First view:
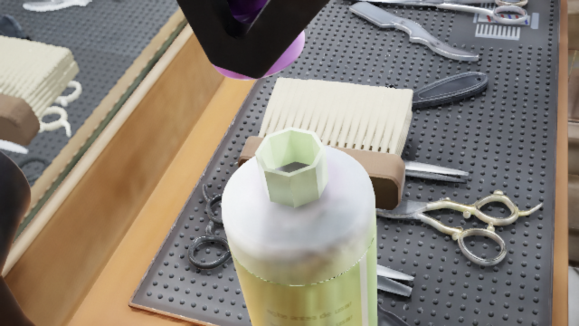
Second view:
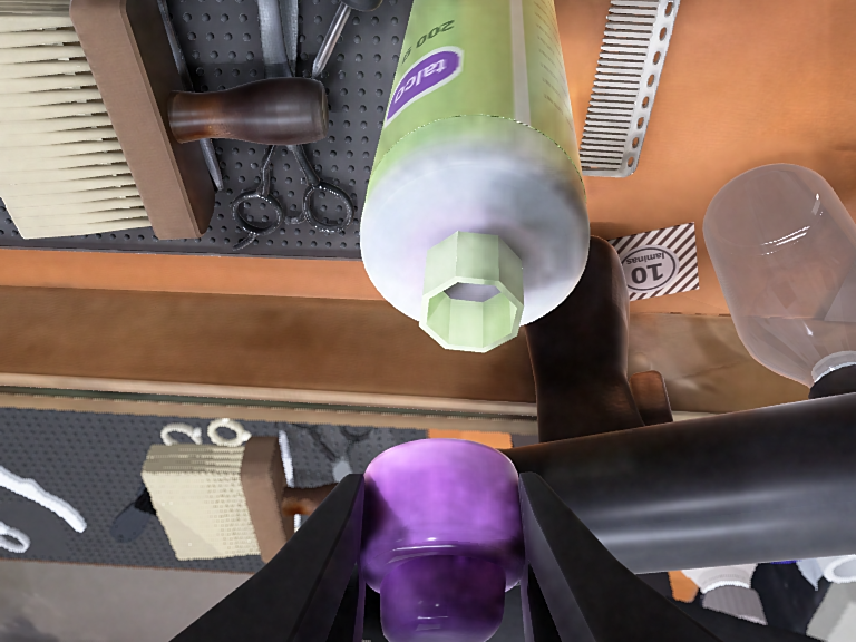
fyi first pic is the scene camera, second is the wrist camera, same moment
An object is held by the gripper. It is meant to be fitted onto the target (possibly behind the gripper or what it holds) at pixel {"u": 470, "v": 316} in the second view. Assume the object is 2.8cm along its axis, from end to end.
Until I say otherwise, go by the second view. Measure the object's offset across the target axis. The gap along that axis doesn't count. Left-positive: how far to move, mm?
-4.1 mm

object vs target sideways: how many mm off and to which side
4.1 mm, left

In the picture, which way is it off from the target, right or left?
left

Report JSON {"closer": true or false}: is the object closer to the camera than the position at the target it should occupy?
{"closer": false}

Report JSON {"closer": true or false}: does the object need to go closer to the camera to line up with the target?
{"closer": true}

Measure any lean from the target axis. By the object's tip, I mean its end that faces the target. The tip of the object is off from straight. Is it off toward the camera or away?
toward

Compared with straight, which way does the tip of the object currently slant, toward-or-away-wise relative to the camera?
Toward the camera

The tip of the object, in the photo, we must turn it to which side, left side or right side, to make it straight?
right

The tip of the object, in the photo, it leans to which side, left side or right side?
left

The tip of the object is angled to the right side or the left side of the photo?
It is angled to the left side.
